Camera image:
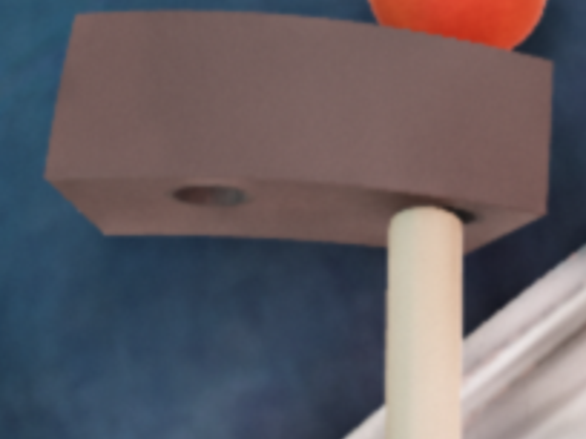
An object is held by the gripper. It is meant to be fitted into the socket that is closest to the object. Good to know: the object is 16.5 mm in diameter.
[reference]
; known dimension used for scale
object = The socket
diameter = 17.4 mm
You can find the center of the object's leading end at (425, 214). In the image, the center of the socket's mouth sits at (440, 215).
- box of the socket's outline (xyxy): [404, 206, 476, 224]
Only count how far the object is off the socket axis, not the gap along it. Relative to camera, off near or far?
Near
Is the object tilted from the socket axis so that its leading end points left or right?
left
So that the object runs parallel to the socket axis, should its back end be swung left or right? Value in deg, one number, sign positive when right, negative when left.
-3
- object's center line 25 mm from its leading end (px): (424, 318)
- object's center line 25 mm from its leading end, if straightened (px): (417, 319)
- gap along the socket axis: 2.3 mm
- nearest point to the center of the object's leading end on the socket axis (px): (440, 224)
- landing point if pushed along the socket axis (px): (426, 204)
